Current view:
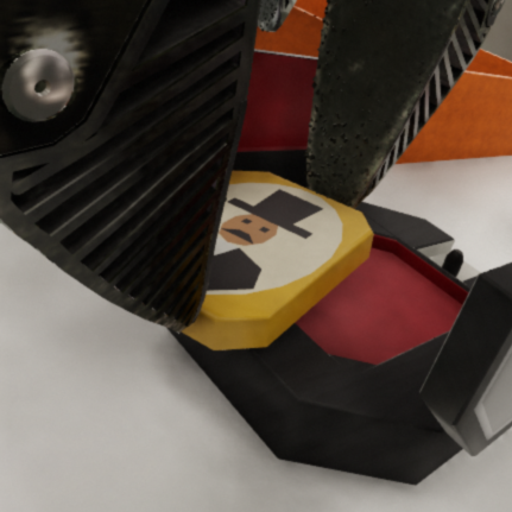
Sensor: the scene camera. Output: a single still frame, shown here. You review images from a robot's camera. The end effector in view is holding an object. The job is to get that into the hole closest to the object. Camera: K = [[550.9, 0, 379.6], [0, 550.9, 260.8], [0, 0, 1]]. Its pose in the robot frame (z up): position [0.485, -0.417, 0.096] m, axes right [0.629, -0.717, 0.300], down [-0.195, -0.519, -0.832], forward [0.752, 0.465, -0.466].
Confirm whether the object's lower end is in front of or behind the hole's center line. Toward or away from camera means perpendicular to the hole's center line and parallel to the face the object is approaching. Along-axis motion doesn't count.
in front

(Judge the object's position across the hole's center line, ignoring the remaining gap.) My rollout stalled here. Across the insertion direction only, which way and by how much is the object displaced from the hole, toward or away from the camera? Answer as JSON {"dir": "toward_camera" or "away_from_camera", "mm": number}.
{"dir": "toward_camera", "mm": 11.4}

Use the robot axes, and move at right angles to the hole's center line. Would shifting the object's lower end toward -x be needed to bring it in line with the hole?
no

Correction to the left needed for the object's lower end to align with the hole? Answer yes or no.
no

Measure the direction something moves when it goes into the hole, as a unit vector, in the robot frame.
[0.00, 0.00, -1.00]

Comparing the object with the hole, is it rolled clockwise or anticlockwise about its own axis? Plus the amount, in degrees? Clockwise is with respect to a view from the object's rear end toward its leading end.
anticlockwise, 17 deg

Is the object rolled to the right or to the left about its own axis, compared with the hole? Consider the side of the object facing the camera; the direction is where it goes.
right

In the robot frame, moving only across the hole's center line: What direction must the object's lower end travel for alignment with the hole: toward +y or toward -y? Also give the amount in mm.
-y, 13.9 mm

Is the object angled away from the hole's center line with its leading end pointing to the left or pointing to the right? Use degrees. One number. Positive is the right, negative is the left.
+6

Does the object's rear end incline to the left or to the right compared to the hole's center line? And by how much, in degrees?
left, 6 deg

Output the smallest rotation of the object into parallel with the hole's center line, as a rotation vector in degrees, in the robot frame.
[2, 8, 0]

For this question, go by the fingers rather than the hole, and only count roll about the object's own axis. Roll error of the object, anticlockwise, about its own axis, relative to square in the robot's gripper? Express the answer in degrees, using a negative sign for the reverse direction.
+1

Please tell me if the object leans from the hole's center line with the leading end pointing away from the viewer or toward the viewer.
away
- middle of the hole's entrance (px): (370, 284)
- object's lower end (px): (245, 259)
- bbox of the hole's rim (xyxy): [249, 231, 477, 361]
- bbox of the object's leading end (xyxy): [74, 188, 380, 369]
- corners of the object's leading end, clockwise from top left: (74, 272), (247, 188), (380, 248), (243, 369)
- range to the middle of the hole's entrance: 12.7 cm
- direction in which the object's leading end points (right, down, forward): [-0.19, 0.82, 0.55]
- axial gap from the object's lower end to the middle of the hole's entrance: 4.3 mm
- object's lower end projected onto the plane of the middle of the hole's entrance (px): (241, 276)
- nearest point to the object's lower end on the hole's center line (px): (375, 268)
